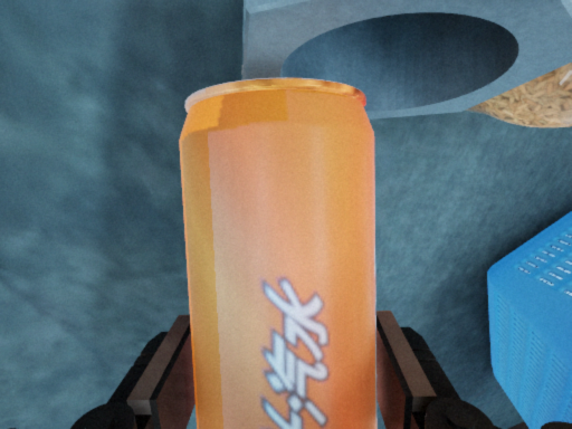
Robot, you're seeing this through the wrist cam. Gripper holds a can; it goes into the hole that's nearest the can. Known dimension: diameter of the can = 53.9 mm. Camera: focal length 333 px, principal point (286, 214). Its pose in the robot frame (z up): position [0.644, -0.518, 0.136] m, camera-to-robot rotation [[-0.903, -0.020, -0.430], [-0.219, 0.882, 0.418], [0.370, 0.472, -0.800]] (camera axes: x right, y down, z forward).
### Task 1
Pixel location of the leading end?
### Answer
(276, 105)
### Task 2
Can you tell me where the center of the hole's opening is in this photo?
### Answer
(387, 77)
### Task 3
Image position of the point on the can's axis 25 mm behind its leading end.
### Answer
(279, 192)
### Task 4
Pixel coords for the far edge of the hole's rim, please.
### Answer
(372, 111)
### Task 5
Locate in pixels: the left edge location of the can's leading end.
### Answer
(192, 110)
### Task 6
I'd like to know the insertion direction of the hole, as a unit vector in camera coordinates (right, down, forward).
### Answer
[0.02, -1.00, 0.00]
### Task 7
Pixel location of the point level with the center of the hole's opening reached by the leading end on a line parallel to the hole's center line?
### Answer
(276, 89)
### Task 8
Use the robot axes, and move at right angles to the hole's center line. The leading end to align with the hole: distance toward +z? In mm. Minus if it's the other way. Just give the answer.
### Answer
19
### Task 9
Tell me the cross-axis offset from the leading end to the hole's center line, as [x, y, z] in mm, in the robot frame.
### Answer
[-21.9, -9.7, 18.6]
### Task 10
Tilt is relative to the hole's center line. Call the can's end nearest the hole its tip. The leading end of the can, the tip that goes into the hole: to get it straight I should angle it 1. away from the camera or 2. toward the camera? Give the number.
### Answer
1
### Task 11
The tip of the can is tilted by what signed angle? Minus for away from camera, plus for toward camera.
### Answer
+6°
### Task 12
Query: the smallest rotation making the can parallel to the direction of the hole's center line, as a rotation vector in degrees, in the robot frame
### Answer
[3, 2, -5]
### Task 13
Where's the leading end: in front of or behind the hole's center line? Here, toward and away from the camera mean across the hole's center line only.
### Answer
Behind
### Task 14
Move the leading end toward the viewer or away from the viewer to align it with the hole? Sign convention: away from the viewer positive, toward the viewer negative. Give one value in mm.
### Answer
-6
